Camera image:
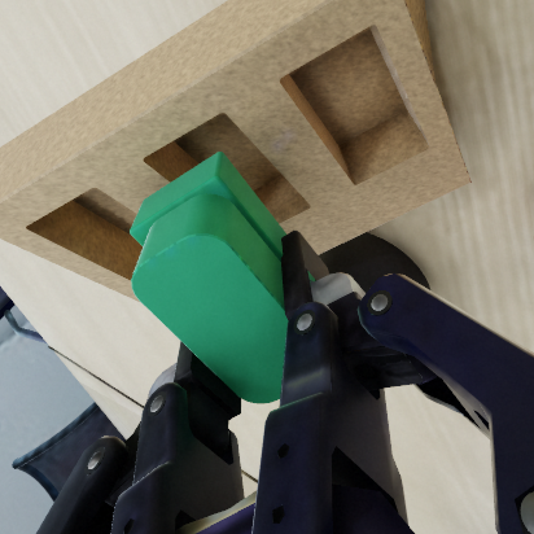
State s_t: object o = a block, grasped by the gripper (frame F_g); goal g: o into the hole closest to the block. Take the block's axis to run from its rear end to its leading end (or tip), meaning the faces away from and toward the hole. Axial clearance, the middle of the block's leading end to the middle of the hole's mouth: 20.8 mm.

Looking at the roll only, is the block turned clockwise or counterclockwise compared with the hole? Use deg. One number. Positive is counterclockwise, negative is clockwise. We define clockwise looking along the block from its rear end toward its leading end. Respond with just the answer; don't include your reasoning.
1
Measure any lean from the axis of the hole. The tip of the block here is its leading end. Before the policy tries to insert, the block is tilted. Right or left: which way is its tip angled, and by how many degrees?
Right, 6 degrees
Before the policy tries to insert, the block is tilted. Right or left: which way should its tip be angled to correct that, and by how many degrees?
Left, 6 degrees
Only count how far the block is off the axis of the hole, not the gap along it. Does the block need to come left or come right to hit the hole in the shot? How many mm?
Right, 3 mm
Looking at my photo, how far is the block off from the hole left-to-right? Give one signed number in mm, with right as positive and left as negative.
-3 mm
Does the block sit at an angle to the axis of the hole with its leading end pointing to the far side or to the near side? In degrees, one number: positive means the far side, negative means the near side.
22
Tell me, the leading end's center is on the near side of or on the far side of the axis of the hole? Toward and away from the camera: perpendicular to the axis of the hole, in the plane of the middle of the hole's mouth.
far side
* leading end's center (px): (238, 243)
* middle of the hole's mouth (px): (236, 186)
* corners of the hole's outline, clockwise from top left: (140, 159), (223, 111), (312, 207), (245, 240)
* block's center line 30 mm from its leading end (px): (235, 305)
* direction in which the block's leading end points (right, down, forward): [-0.08, -0.40, 0.91]
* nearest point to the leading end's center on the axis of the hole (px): (244, 232)
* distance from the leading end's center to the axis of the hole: 6 mm
